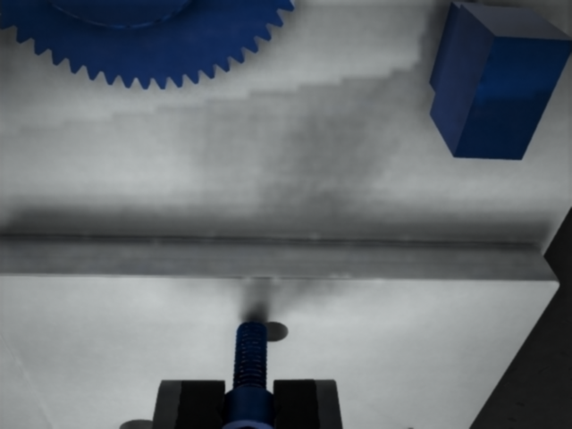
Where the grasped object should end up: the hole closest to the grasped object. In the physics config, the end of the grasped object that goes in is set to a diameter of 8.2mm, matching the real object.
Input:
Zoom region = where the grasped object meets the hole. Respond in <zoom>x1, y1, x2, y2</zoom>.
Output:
<zoom>190, 229, 390, 429</zoom>
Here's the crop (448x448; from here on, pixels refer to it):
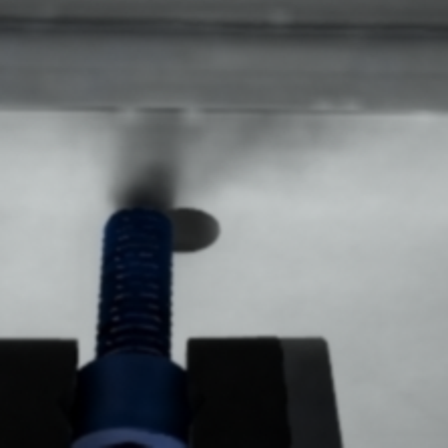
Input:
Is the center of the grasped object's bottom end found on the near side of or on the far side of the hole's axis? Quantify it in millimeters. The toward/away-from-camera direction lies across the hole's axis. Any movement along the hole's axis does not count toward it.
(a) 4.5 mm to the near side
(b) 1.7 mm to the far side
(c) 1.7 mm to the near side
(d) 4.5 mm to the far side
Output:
a
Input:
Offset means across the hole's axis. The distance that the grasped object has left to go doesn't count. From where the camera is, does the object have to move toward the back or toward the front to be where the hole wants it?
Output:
back
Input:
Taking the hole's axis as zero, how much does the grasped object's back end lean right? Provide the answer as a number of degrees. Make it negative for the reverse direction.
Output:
0
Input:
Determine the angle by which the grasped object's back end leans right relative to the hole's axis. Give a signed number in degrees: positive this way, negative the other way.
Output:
0
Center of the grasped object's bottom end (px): [138, 225]
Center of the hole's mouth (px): [183, 231]
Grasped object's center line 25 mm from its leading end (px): [130, 426]
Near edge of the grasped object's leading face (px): [138, 203]
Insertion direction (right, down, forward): [-0.03, -0.64, 0.77]
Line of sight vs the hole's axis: 54 deg
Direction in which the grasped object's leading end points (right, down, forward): [-0.02, -0.63, 0.77]
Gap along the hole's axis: 2.4 mm
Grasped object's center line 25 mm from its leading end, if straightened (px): [132, 428]
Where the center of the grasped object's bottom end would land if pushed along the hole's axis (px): [139, 209]
